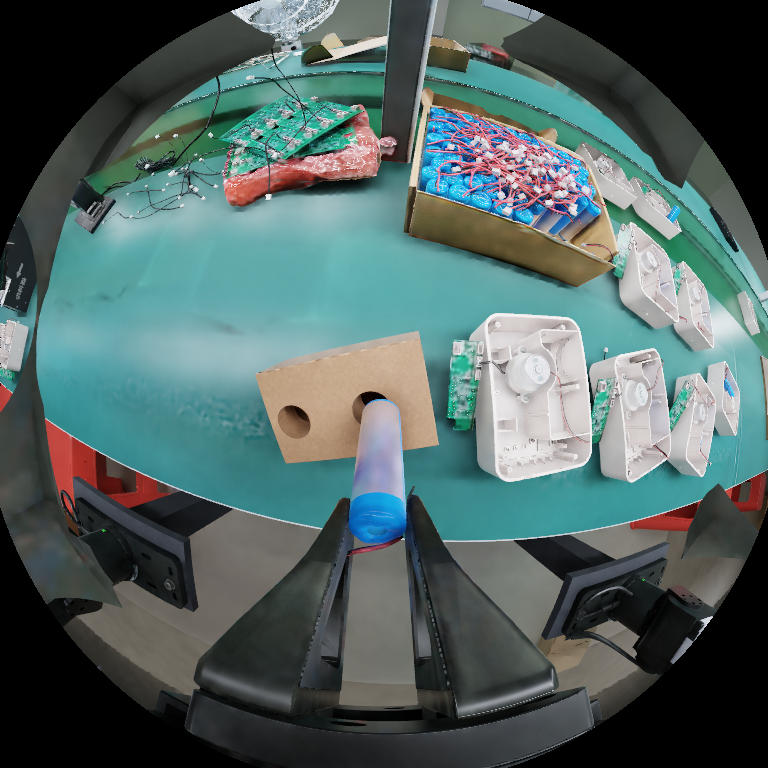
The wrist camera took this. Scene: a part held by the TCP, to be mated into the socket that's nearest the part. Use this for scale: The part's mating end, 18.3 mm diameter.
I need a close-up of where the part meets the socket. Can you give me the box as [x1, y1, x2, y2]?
[300, 360, 470, 530]
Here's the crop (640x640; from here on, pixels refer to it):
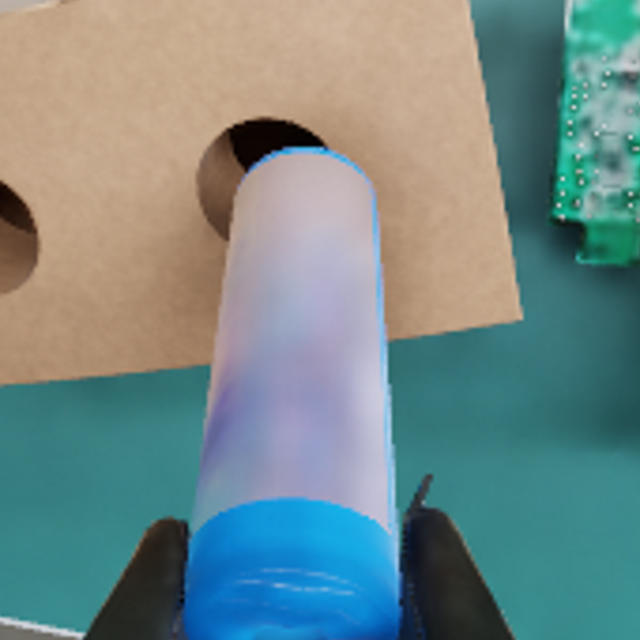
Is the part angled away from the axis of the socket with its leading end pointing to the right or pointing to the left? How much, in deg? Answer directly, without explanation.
9 degrees left
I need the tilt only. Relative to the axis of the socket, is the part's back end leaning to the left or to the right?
right
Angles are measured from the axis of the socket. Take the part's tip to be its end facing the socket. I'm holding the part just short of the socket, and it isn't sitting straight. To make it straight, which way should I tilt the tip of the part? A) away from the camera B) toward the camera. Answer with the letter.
A
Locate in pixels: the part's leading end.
(305, 203)
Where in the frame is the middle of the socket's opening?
(269, 189)
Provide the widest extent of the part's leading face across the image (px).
140
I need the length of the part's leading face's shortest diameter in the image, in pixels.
116
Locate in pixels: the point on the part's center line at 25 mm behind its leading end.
(301, 329)
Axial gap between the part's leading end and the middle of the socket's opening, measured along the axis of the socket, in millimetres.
3 mm
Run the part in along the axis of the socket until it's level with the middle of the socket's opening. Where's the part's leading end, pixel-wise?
(308, 194)
